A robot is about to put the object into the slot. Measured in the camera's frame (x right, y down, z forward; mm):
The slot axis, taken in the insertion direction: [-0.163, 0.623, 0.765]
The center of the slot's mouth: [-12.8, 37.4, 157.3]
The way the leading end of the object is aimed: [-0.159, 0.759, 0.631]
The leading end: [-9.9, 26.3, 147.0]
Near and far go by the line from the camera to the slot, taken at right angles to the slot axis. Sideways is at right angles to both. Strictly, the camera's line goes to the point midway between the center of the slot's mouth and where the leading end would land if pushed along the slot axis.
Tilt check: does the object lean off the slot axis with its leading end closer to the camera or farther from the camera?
closer

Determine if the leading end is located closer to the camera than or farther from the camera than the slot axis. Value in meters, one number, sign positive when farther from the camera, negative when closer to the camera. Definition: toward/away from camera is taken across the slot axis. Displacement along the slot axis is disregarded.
0.0021

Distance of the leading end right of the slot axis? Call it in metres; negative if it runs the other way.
0.0002
